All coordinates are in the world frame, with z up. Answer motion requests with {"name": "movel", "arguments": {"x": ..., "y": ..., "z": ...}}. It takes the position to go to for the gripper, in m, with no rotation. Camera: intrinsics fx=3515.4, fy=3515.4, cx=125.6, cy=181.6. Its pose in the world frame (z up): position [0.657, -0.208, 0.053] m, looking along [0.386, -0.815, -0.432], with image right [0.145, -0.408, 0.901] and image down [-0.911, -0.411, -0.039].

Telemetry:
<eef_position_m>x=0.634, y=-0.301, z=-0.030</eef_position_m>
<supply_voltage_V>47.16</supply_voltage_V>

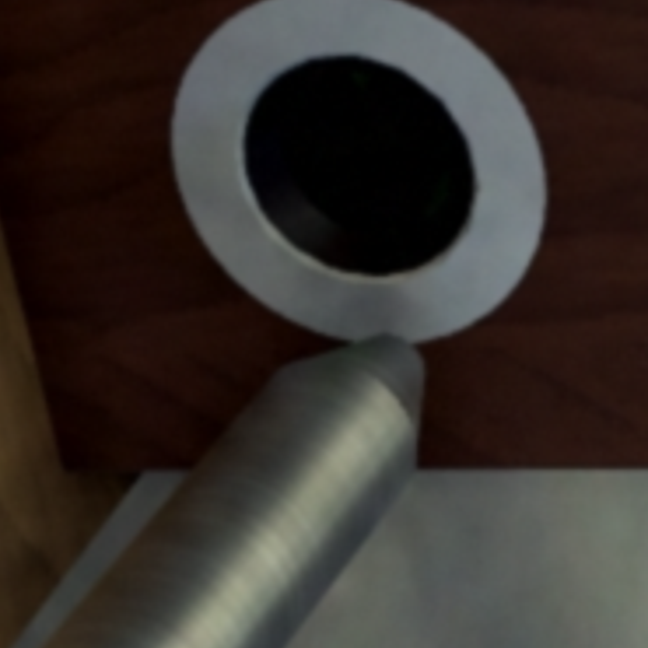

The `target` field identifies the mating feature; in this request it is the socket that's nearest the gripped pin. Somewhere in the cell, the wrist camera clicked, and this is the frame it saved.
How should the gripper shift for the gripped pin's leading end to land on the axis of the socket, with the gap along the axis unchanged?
{"name": "movel", "arguments": {"x": 0.641, "y": -0.293, "z": -0.031}}
